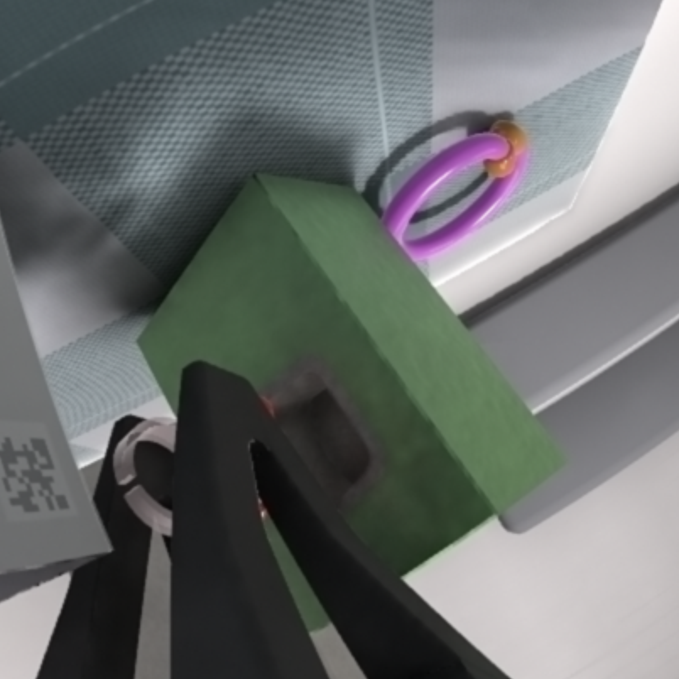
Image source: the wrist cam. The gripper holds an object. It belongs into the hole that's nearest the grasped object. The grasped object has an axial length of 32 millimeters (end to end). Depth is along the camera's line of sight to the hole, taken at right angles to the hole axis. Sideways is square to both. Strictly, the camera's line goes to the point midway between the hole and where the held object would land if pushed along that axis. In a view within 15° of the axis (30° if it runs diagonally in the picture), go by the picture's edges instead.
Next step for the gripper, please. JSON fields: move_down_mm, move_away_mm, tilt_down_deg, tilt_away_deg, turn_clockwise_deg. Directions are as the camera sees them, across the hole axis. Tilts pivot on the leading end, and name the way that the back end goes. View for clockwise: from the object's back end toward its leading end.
{"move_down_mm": 0.7, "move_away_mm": -1.7, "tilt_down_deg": 2, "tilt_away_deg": 7, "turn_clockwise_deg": 0}
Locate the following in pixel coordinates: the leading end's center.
x=255, y=458
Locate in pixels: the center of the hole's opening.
x=306, y=446
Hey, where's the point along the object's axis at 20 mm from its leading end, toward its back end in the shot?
x=181, y=474
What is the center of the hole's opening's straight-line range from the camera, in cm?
14.0 cm
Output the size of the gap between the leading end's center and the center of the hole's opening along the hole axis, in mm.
13 mm
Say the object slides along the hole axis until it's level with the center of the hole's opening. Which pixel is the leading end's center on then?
x=299, y=445
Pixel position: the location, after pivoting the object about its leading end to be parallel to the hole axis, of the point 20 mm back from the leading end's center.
x=172, y=480
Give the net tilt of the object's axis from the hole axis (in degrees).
8°
